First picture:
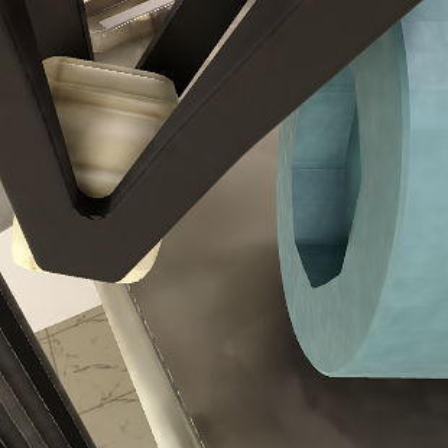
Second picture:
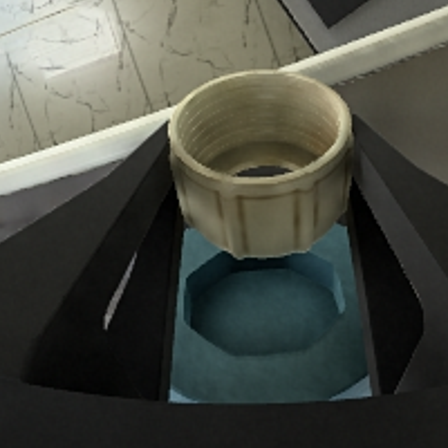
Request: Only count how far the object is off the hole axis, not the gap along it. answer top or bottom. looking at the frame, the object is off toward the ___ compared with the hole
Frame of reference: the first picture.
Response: bottom

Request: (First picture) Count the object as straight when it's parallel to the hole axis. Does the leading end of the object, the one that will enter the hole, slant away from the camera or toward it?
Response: away

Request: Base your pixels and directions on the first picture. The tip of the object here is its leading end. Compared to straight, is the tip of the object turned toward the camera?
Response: No

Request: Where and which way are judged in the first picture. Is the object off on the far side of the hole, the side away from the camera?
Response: Yes

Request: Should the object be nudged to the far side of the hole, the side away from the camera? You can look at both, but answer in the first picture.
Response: No

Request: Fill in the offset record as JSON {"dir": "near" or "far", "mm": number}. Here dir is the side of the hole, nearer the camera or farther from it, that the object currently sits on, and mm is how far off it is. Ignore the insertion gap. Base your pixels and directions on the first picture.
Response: {"dir": "far", "mm": 4.1}

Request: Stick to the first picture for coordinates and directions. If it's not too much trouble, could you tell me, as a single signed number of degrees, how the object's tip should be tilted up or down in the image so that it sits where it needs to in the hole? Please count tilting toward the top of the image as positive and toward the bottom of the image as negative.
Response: +9°
